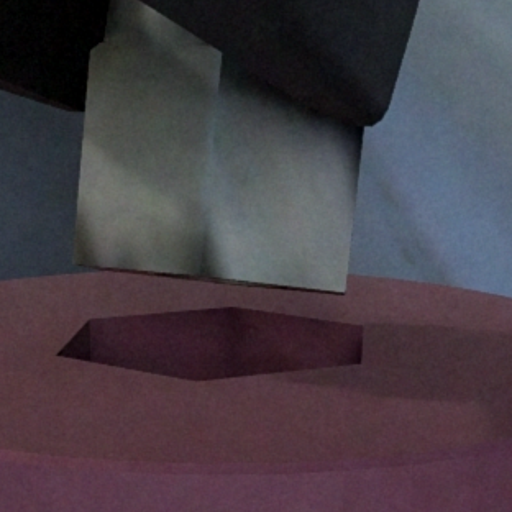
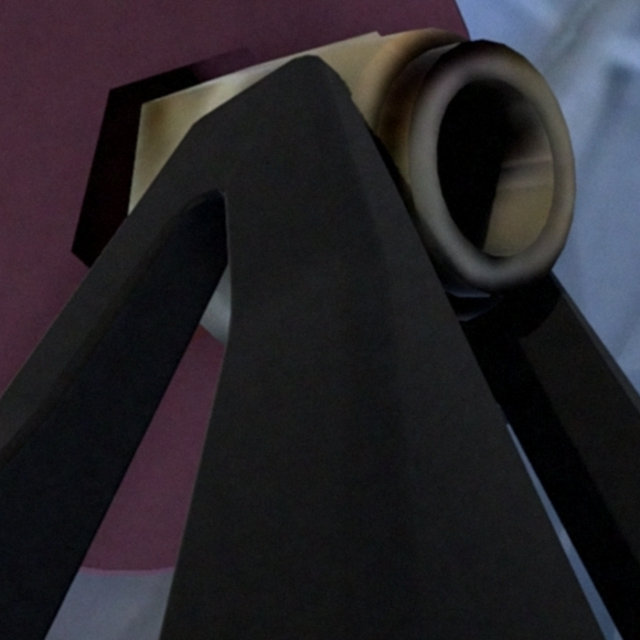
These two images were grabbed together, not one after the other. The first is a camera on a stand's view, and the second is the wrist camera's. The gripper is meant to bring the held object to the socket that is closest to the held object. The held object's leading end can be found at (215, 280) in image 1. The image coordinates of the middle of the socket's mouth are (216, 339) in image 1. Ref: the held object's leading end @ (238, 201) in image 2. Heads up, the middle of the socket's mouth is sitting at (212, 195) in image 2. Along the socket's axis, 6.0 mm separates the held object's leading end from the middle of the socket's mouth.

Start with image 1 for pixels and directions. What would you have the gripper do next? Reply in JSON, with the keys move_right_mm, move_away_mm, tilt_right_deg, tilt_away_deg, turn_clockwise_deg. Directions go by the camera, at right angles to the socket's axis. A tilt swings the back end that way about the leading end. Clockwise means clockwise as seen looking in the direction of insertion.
{"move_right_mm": 0.2, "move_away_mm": 0.0, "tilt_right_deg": -6, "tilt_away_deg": -11, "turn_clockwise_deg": 0}
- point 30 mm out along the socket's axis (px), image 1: (218, 23)
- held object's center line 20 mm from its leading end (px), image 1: (235, 72)
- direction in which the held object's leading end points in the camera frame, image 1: [-0.10, 0.98, 0.17]
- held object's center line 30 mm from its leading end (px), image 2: (448, 173)
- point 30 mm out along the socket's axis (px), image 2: (377, 231)
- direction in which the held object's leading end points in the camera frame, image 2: [-0.66, 0.12, 0.74]
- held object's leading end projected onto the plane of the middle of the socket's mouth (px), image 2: (210, 195)
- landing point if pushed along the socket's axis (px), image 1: (214, 339)
